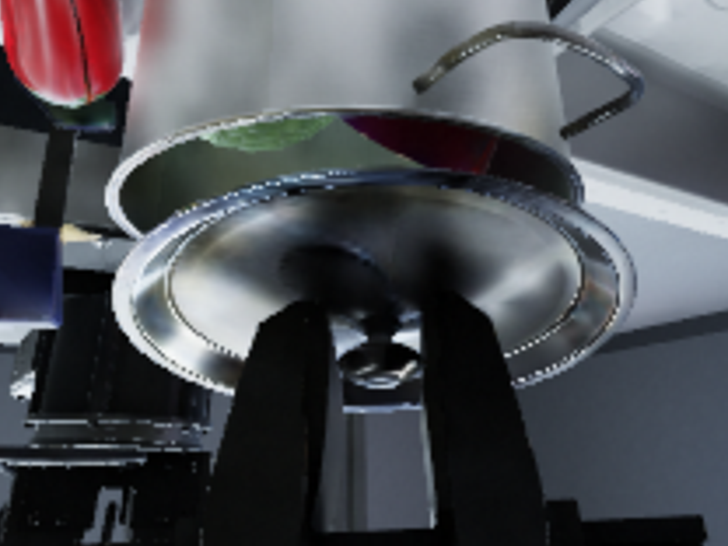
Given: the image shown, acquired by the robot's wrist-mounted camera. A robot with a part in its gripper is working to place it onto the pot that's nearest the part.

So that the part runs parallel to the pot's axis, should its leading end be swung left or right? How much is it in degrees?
0°
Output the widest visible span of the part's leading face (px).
439 px
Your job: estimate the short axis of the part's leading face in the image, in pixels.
212 px
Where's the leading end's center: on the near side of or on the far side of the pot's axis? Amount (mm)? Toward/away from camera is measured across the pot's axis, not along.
Far side, 1.7 mm
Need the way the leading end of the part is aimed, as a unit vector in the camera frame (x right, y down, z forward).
[-0.04, -0.81, 0.59]
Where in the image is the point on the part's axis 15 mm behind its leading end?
x=380, y=373
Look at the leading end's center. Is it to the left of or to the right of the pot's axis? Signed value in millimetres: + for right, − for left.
+5.3
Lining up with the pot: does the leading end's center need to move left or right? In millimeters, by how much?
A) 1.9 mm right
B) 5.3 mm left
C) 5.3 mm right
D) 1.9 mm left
B
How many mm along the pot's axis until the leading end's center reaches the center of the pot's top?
15.8 mm
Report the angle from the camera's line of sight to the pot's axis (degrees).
70°
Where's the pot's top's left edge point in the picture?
x=117, y=227
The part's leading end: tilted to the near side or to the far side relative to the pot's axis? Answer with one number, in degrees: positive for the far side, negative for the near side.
+14
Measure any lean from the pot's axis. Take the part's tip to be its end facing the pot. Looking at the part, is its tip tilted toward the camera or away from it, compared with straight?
away
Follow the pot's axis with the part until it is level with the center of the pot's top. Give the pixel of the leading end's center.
x=377, y=225
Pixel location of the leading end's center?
x=378, y=300
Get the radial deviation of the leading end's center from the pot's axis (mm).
5.6 mm
